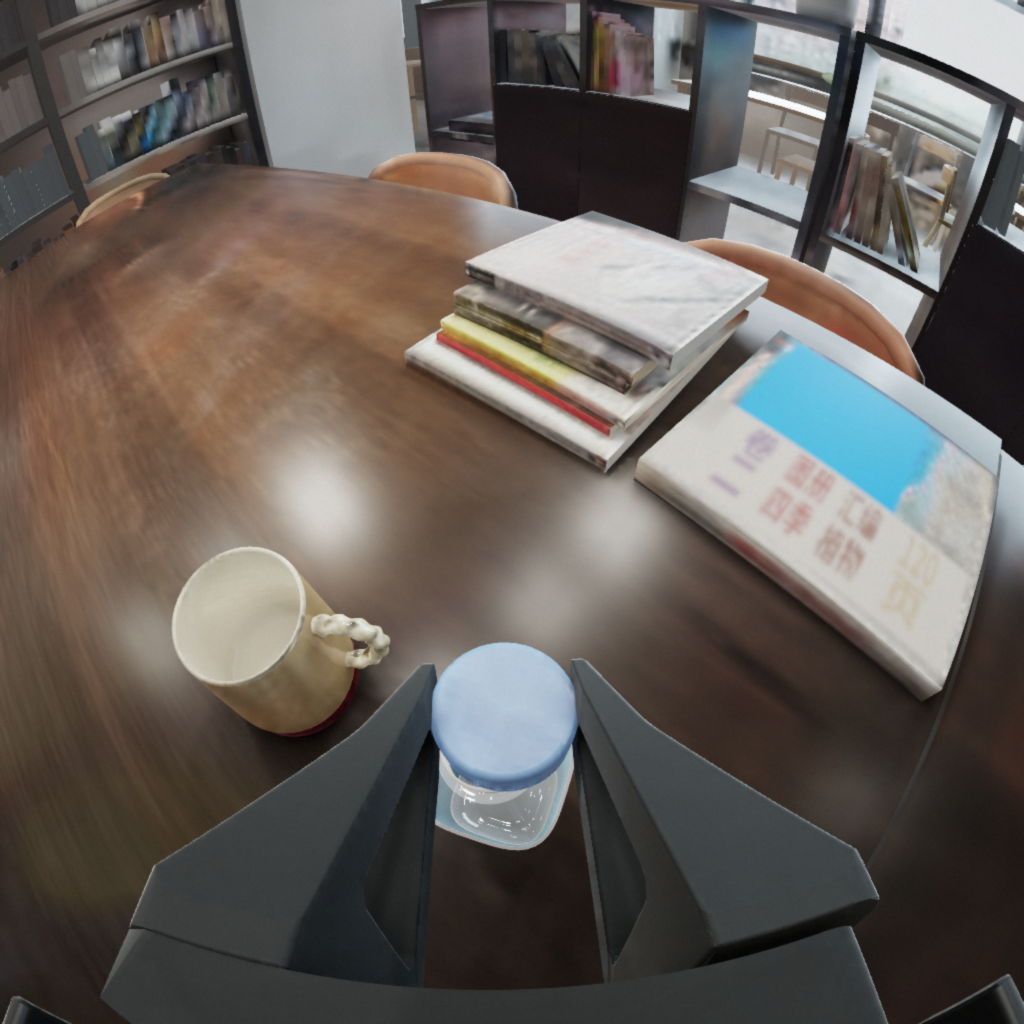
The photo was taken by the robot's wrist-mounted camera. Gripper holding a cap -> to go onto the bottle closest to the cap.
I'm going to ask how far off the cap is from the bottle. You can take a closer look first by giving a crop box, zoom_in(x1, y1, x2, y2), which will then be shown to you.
zoom_in(400, 610, 660, 870)
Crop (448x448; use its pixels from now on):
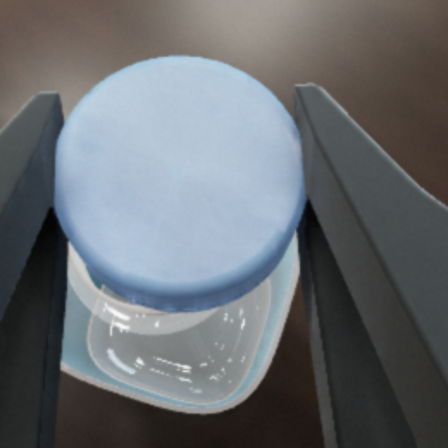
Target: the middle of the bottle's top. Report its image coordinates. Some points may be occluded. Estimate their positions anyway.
(146, 229)
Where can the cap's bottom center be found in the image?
(181, 200)
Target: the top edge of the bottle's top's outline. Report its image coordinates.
(148, 150)
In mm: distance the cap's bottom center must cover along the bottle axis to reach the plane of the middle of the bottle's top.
Hard to tell when looking along the axis: roughly 24 to 40 mm. A look from the side would help.
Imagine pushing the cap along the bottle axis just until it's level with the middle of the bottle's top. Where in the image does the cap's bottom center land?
(187, 238)
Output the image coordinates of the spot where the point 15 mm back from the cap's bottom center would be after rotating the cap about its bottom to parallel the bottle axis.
(177, 172)
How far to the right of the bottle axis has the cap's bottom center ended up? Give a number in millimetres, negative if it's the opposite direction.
7
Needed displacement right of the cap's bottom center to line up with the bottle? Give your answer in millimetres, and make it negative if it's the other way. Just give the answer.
-7
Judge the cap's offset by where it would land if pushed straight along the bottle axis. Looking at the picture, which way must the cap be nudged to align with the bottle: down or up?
Up
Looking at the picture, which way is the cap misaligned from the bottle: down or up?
Down
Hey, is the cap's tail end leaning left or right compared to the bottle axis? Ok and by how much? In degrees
Right, 1°
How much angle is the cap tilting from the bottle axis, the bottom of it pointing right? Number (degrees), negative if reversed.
-1
